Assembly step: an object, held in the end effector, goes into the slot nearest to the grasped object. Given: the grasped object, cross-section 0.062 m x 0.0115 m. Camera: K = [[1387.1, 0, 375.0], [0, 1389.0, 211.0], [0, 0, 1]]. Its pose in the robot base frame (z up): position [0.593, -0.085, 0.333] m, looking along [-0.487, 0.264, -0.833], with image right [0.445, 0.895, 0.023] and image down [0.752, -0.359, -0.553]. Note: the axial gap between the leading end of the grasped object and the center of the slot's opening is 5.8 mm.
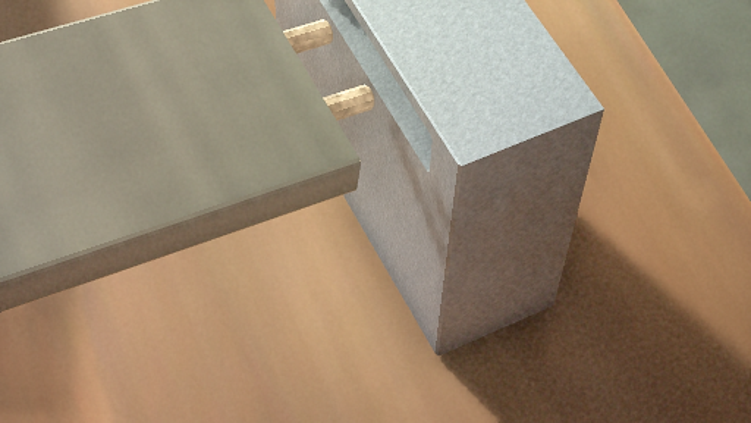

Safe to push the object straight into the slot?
Not yet. Tilt the object's tail end 3° toward the bottom of the picture and 4° away from the viewer, pivoting on its leading end. Move the object 3.4 mm away from the viewer. Then slide it straight in.
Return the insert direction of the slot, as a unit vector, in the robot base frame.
[0.00, 1.00, 0.00]
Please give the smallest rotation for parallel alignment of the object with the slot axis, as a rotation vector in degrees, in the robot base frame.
[5, 0, 0]
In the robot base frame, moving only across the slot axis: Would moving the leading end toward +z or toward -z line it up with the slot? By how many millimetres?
2.9 mm -z
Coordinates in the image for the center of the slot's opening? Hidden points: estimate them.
(367, 57)
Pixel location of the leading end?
(349, 62)
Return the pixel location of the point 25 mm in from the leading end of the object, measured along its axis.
(252, 92)
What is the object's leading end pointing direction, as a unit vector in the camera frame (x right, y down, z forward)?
[0.89, -0.31, 0.34]
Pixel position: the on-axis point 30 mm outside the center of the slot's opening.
(252, 99)
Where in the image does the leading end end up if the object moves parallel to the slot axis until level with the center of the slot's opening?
(371, 54)
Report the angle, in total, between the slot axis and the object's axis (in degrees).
5
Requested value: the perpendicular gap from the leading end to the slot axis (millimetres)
3.4
